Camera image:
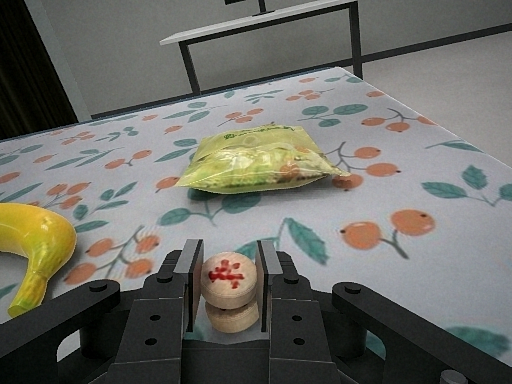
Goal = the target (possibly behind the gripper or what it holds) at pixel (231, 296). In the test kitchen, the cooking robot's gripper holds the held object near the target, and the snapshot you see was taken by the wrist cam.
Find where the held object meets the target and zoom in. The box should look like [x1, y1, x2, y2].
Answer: [190, 250, 300, 360]
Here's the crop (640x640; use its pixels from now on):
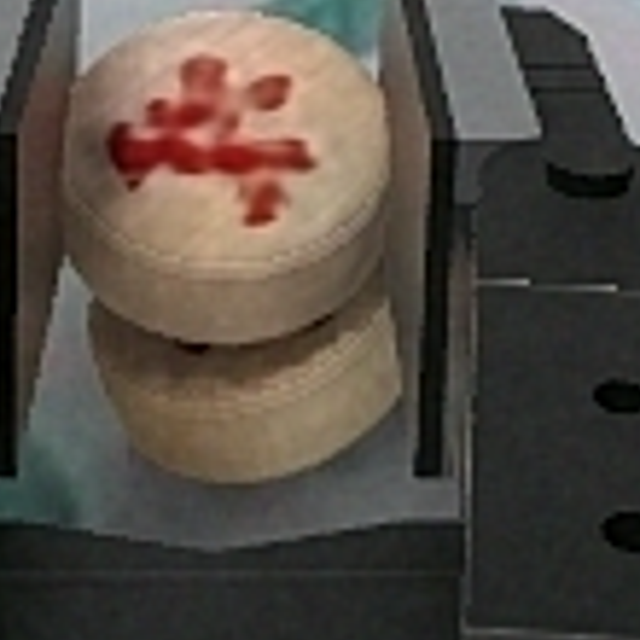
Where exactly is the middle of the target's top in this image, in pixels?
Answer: (241, 272)
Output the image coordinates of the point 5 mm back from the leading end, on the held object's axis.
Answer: (226, 168)
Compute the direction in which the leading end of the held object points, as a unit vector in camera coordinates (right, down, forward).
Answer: [-0.06, 0.81, 0.58]
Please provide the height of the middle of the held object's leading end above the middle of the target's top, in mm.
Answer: 6.2
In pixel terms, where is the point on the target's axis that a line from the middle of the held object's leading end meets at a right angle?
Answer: (222, 212)
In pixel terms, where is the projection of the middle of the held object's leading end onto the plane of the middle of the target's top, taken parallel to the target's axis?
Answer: (245, 274)
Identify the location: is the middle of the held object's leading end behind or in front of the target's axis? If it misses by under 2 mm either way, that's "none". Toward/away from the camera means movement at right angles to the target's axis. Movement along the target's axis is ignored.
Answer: none
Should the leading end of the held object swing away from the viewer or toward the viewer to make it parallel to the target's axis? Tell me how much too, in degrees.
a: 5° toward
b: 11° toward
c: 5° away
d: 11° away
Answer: b
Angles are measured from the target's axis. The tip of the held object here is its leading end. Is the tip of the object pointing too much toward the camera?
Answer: No
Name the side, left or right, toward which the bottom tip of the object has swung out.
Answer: left
